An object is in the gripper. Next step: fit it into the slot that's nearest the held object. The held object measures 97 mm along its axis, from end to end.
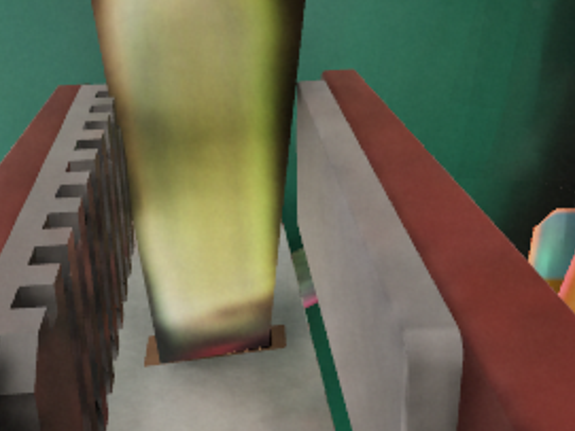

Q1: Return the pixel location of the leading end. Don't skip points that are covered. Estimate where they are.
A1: x=215, y=345

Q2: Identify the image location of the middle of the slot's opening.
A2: x=216, y=345

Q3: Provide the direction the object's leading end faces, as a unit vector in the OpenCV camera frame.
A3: [0.01, 0.74, 0.67]

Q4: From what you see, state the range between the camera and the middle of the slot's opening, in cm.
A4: 12.4 cm

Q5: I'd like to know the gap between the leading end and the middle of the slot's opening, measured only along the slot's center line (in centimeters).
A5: 0.4 cm

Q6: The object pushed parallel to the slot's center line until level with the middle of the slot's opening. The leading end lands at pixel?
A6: x=216, y=362

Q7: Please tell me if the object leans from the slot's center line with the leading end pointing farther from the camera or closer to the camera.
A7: Farther

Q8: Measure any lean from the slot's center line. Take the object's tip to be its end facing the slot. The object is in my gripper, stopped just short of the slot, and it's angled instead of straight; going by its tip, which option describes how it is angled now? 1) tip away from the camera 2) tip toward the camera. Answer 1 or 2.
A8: 1

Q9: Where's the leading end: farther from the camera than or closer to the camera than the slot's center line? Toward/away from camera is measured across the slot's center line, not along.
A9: Closer

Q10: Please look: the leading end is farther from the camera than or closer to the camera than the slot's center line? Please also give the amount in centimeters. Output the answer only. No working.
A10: Closer, 0.4 cm

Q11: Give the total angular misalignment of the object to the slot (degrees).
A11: 21 degrees
